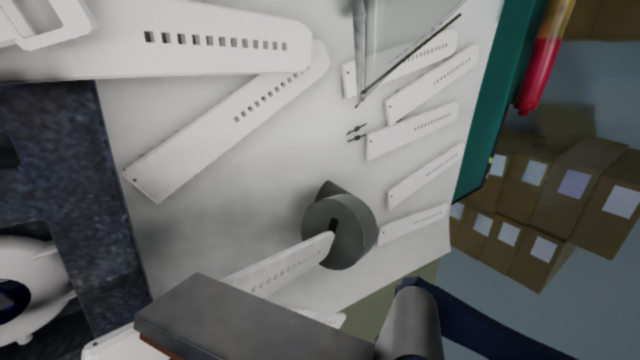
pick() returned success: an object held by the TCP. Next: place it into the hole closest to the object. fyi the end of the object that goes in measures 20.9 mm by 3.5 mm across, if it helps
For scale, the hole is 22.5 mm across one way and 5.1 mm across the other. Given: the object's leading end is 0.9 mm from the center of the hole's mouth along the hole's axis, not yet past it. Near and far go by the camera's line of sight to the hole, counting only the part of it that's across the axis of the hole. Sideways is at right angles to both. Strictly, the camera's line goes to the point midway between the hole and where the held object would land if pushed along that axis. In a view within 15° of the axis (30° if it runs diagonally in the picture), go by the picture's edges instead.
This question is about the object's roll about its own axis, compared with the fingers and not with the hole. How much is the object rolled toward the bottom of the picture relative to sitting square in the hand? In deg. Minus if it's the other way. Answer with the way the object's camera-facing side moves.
3

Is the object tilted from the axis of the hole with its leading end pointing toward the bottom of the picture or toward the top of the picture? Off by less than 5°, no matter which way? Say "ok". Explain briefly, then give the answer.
Leading end at (331, 242)
50 mm back along its center line: (276, 273)
If it were straight, that would be at (278, 273)
The difference has a component of 1.1 px toward the top of the picture
At about 2.28 px/mm, that's 1.1 / 2.28 = 0.5 mm
Its rear end leans asin(0.5 / 50) = 1° that way, so its leading end points toward the bottom of the picture
Answer: ok

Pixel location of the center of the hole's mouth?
(330, 234)

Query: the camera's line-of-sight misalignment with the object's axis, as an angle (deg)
34°

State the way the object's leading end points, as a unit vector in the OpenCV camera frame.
[0.52, -0.09, 0.85]

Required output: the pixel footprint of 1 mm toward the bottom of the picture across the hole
1.7

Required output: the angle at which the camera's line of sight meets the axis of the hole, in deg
33°

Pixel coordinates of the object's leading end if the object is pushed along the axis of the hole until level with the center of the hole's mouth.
(331, 241)
